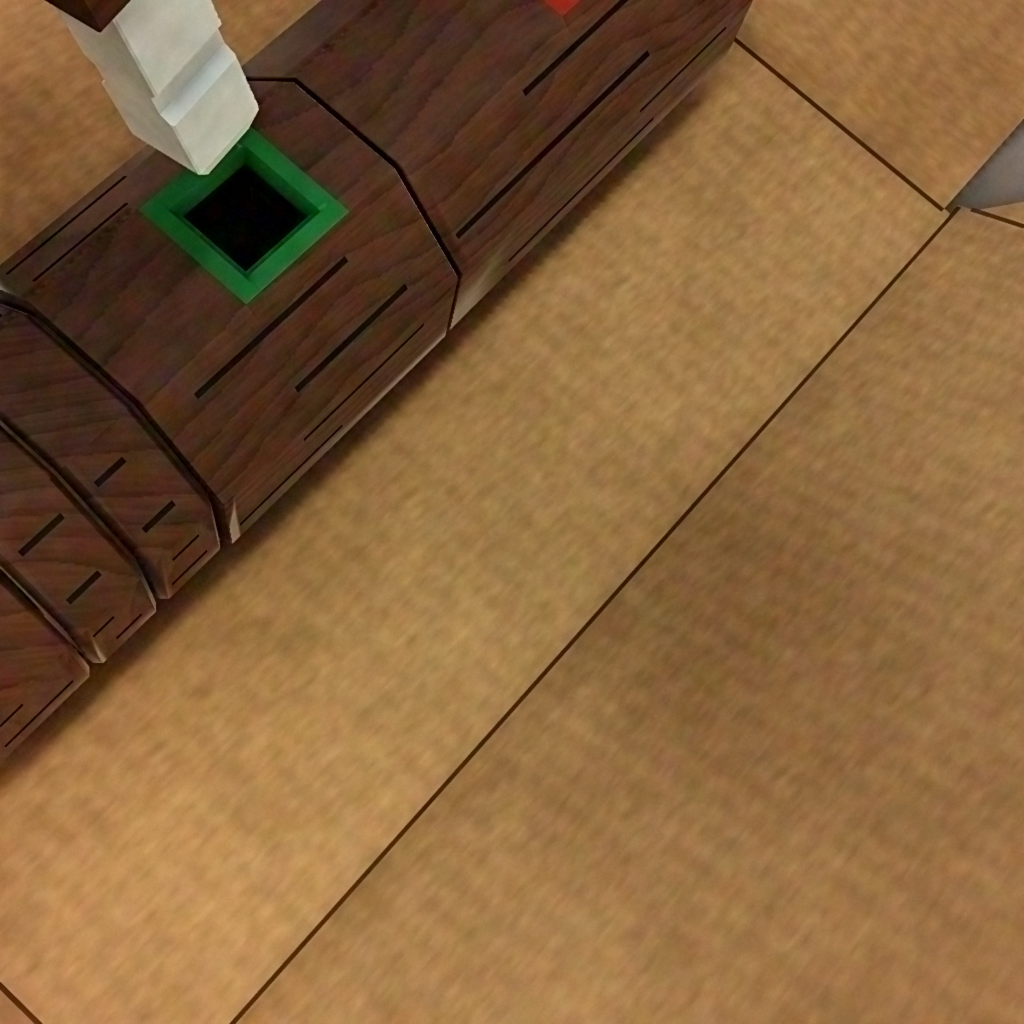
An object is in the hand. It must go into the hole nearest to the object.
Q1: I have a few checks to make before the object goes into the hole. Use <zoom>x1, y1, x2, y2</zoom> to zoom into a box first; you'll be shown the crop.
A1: <zoom>0, 0, 370, 370</zoom>
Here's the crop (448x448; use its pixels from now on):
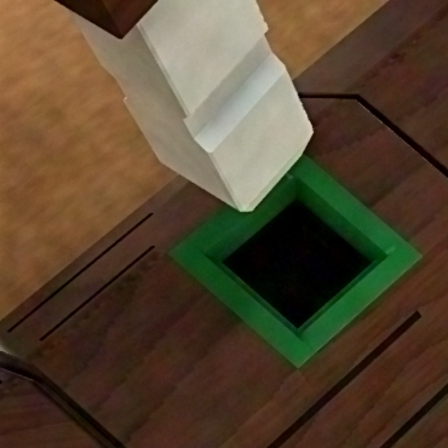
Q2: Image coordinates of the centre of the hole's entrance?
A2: (296, 255)
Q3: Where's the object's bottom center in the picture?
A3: (247, 165)
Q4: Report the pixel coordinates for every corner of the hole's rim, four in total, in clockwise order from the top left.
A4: (209, 253), (295, 181), (381, 256), (297, 330)
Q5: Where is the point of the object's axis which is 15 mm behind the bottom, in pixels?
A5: (198, 73)
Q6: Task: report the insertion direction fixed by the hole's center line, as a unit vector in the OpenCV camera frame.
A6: [-0.15, 0.31, 0.94]
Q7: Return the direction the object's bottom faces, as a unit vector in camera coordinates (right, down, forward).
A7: [0.10, 0.34, 0.94]
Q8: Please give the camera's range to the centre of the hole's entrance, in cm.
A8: 19.9 cm
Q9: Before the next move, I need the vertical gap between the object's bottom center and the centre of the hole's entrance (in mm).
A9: 18
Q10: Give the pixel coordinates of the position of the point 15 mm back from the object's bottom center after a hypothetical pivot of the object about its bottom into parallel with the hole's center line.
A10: (236, 78)
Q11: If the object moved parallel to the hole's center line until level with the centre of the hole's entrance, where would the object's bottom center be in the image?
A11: (257, 254)
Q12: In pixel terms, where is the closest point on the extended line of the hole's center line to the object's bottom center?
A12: (289, 167)
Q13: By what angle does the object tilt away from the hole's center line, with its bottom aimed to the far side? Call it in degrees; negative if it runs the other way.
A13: -4
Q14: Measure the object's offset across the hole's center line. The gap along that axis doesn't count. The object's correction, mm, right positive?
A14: 4 mm
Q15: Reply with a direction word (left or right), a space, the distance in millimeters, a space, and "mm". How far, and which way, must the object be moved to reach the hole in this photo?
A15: right 4 mm
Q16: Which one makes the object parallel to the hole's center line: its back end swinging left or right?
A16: right
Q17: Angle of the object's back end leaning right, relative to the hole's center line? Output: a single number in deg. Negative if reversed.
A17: -14
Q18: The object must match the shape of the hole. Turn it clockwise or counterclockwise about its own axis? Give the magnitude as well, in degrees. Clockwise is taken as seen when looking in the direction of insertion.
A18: 5° clockwise
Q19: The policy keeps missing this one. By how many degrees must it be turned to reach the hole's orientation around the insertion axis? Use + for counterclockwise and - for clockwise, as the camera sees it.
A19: -5°
